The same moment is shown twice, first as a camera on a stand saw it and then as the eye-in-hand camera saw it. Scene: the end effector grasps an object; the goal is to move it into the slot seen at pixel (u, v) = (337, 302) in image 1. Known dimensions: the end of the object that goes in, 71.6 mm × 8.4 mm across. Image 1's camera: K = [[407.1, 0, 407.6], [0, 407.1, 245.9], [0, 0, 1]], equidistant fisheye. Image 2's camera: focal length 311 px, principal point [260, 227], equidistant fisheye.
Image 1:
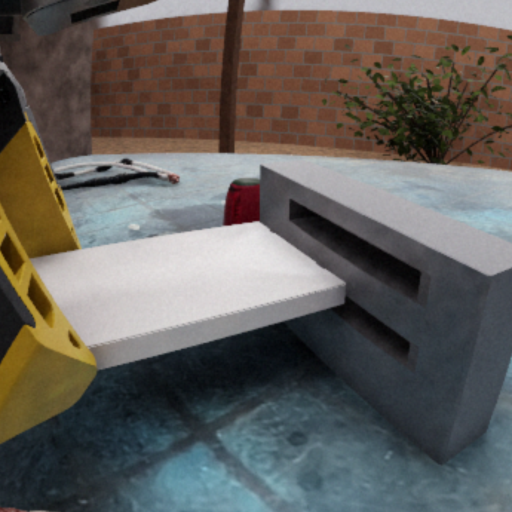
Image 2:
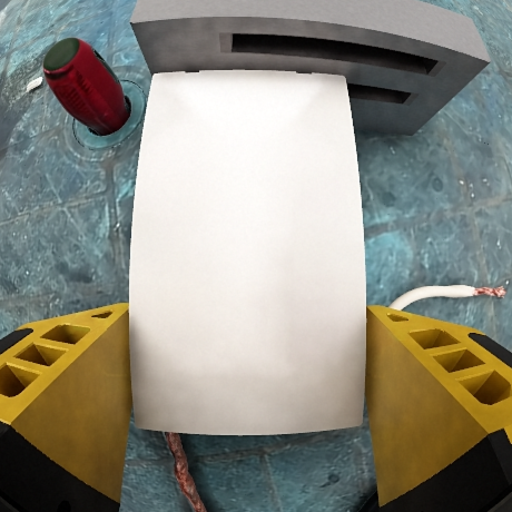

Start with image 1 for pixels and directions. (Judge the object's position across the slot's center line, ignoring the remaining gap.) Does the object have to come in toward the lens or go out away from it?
in
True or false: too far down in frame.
False
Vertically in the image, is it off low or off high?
High
